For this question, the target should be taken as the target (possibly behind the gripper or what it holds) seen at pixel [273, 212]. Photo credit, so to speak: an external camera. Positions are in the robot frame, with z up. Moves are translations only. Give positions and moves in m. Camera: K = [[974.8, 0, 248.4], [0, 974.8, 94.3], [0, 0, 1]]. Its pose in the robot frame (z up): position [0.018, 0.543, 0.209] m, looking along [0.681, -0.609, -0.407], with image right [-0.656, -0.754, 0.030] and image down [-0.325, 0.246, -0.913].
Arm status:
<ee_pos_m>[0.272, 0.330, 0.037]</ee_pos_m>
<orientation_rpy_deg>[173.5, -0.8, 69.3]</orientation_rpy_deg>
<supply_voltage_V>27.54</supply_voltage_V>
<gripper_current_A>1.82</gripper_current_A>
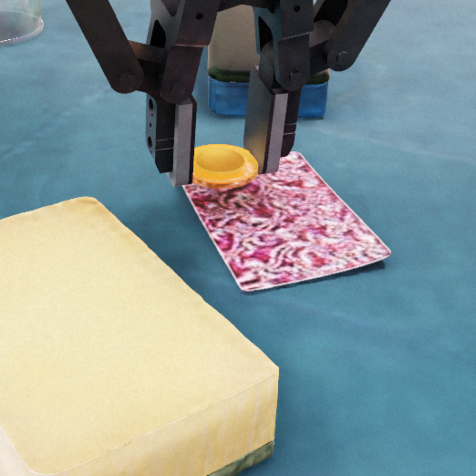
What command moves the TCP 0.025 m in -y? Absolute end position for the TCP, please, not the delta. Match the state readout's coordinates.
[0.272, 0.305, 0.037]

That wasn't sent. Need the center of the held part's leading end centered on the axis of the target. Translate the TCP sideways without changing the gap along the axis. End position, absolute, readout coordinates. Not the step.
[0.251, 0.320, 0.037]

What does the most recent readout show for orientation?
[173.5, -0.8, 69.3]
